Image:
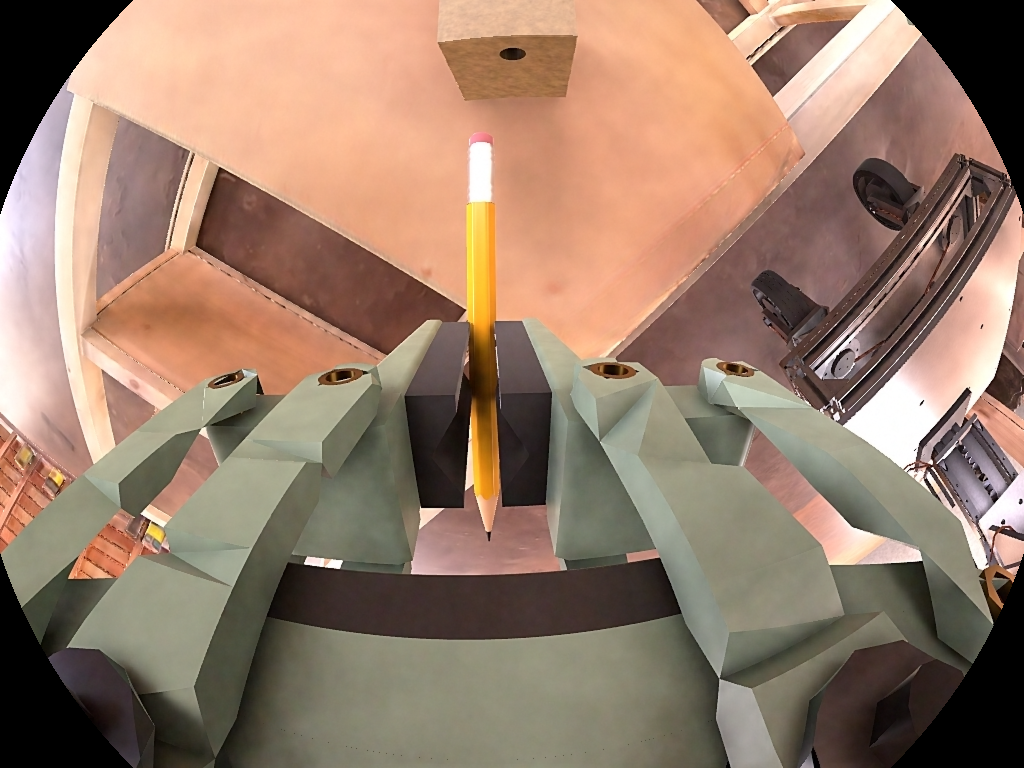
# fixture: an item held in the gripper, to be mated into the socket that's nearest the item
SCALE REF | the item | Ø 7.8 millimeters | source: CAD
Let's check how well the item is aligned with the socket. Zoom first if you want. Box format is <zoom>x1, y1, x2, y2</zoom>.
<zoom>310, 0, 580, 270</zoom>
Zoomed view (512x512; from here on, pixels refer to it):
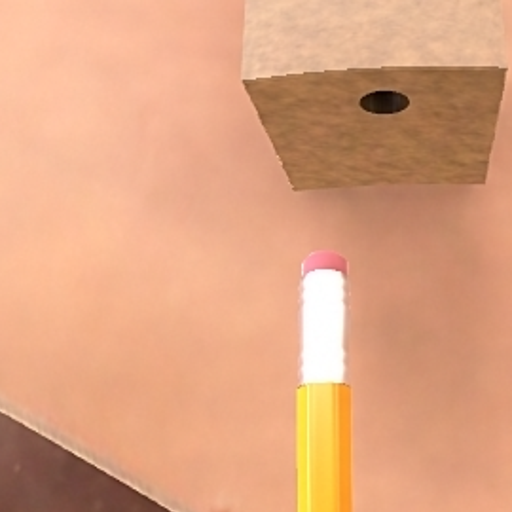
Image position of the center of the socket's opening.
[384, 102]
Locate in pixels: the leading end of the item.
[325, 257]
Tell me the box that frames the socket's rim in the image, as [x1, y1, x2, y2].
[359, 90, 409, 114]
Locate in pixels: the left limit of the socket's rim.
[359, 102]
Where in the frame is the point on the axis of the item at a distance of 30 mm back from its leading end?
[324, 441]
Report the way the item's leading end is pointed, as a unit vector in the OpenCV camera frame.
[-0.01, -0.98, -0.20]
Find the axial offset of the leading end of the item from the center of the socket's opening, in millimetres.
32.9 mm
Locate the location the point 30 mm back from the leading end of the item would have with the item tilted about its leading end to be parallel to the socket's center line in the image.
[328, 444]
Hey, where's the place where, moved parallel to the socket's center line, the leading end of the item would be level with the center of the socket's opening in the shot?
[324, 86]
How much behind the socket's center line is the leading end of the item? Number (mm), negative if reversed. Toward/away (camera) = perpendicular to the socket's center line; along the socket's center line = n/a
-5.9
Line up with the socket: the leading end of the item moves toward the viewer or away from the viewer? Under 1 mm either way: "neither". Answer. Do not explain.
Away
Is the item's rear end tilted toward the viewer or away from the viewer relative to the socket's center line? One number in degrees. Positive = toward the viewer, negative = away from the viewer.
+7
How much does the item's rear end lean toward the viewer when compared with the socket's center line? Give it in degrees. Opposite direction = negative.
+7
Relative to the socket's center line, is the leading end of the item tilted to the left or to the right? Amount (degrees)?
Right, 1°
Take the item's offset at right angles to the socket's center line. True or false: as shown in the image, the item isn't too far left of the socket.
False
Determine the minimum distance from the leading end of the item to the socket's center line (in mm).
11.4 mm
